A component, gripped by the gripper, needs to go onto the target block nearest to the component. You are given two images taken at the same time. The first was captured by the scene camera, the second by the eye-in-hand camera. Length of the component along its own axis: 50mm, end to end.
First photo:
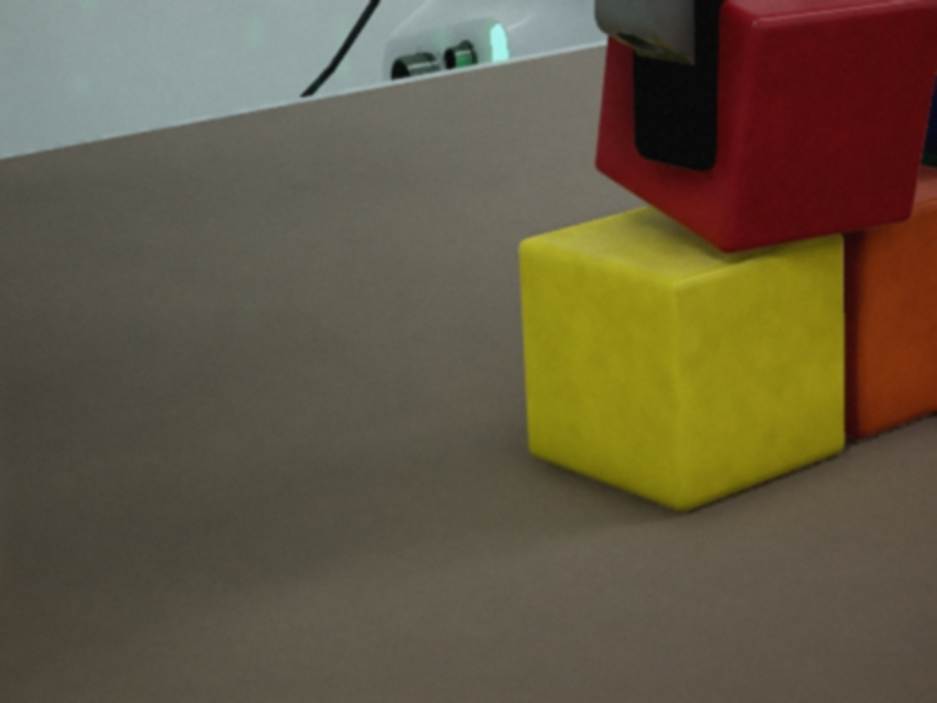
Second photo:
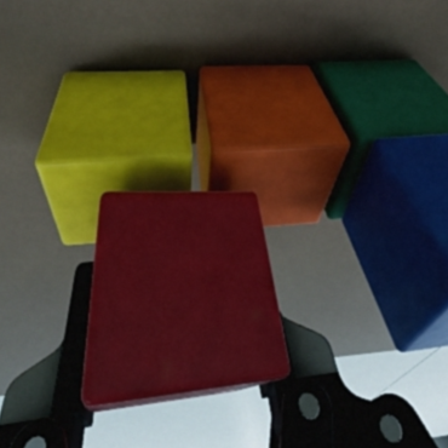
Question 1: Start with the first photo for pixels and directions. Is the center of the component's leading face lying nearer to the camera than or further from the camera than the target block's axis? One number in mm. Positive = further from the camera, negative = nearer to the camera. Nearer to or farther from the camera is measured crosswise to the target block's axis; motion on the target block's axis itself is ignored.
10
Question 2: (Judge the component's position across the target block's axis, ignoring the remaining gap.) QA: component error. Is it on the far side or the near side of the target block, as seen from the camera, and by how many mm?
Far side, 10 mm
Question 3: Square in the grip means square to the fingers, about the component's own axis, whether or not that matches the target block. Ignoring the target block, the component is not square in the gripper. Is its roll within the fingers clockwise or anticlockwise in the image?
Clockwise
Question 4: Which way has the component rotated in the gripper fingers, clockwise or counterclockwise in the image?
Clockwise
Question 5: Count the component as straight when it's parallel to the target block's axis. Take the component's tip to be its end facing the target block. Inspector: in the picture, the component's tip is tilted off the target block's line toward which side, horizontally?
Left
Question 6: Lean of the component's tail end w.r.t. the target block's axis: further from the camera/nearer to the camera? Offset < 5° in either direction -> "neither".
nearer
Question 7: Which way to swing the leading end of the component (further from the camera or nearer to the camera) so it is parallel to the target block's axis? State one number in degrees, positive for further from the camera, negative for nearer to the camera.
-7.7
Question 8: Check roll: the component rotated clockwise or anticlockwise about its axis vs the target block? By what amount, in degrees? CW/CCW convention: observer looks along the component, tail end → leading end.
8.5° clockwise
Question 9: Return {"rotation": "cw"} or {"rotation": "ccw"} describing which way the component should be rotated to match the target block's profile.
{"rotation": "ccw"}
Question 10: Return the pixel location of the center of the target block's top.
(679, 234)
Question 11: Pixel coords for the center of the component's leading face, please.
(749, 196)
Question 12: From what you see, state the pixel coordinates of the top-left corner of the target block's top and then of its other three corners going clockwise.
(514, 238), (682, 194), (846, 230), (675, 281)
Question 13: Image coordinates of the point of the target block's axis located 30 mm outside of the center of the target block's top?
(675, 95)
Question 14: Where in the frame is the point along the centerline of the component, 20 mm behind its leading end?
(761, 108)
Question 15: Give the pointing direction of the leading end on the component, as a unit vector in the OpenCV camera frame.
[-0.07, 0.89, 0.44]
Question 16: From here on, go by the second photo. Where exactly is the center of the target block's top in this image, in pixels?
(121, 205)
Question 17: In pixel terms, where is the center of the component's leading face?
(172, 220)
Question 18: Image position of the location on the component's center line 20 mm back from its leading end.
(174, 280)
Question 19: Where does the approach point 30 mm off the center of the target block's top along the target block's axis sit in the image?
(113, 291)
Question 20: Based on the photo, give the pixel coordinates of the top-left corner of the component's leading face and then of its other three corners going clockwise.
(101, 188), (257, 189), (221, 242), (99, 247)
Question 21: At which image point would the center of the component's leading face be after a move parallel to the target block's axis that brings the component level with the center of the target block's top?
(171, 207)
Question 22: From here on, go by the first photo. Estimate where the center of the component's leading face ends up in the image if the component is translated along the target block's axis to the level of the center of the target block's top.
(750, 220)
